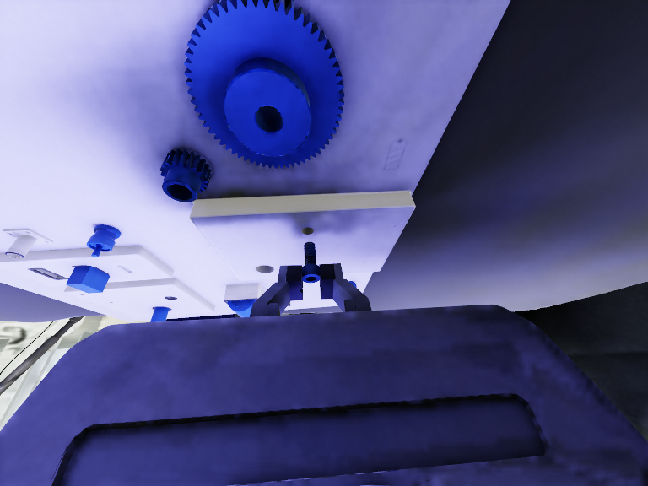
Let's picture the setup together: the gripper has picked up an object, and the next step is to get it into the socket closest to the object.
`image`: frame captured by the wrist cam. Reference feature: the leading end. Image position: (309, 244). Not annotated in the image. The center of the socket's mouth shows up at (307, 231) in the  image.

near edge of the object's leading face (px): (309, 241)
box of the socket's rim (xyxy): [301, 227, 313, 234]
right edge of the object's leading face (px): (315, 244)
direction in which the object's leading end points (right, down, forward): [-0.07, -0.81, 0.58]
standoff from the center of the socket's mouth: 9 mm
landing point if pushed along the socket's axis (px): (308, 234)
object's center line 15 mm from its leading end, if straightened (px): (310, 262)
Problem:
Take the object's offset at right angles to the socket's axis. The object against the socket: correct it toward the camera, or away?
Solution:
toward the camera
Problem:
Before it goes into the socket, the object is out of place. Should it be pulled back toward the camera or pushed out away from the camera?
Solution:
Pulled back
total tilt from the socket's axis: 4 degrees
